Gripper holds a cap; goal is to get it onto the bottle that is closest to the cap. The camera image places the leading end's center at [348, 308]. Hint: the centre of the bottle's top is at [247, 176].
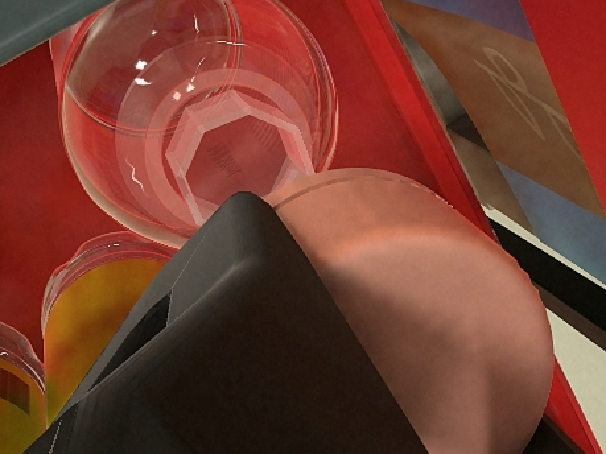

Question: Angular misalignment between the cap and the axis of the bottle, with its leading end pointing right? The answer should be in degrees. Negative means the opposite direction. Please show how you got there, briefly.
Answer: Leading end at [348, 308]
20 mm back along its center line: [406, 386]
If it were straight, that would be at [408, 387]
The difference has a component of 1.8 px left
At about 11.07 px/mm, that's 1.8 / 11.07 = 0.2 mm
Its rear end leans asin(0.2 / 20) = 1° that way, so its leading end points right
=> 1

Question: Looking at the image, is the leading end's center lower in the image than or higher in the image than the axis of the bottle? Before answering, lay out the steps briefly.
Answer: Leading end at [348, 308], bottle at [247, 176]
Gap along the axis ≈ 83.1 mm
Pushed straight on, it lands at [222, 141]
Its miss has a component of 36.7 px up in the image
Scale that way ≈ 5.71 px/mm
Offset = 36.7 / 5.71 = 6.4 mm
=> higher

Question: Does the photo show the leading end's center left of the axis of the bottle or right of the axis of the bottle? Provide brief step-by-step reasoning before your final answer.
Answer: Leading end at [348, 308], bottle at [247, 176]
Gap along the axis ≈ 83.1 mm
Pushed straight on, it lands at [222, 141]
Its miss has a component of 23.6 px left
Scale that way ≈ 5.81 px/mm
Offset = 23.6 / 5.81 = 4.1 mm
=> left
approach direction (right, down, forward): [-0.29, -0.32, 0.90]
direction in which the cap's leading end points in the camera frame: [-0.28, -0.32, 0.91]
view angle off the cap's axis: 25 deg
